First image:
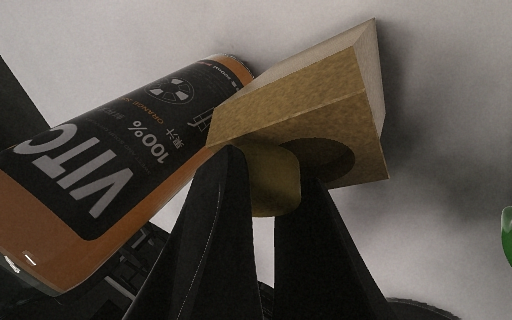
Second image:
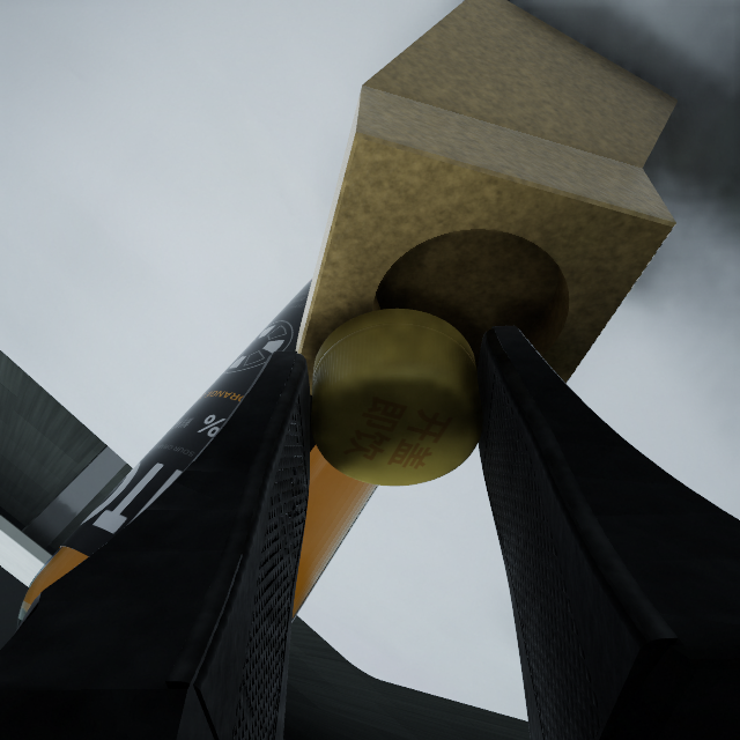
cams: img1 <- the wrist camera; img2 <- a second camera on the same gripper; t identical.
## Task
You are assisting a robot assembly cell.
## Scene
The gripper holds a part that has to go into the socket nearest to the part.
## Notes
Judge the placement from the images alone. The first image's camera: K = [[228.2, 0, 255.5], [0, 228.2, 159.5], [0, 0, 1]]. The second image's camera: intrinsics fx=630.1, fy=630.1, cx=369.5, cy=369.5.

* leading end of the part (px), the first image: [259, 166]
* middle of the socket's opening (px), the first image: [307, 165]
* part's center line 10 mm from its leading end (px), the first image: [259, 189]
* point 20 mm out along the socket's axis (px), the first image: [311, 214]
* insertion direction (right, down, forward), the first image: [0.07, -0.84, 0.54]
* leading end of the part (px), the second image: [394, 373]
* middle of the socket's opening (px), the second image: [469, 314]
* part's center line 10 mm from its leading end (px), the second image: [396, 409]
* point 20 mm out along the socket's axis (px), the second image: [479, 393]
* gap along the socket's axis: 1.0 mm
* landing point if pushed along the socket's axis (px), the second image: [394, 369]
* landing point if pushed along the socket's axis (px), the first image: [259, 164]

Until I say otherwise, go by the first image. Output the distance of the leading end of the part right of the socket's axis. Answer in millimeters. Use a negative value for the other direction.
-19.1

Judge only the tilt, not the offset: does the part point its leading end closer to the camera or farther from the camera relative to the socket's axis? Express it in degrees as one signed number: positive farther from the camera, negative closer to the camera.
-0.7

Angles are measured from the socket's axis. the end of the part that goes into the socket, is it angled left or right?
left

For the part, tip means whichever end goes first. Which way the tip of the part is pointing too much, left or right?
It points too much to the left.
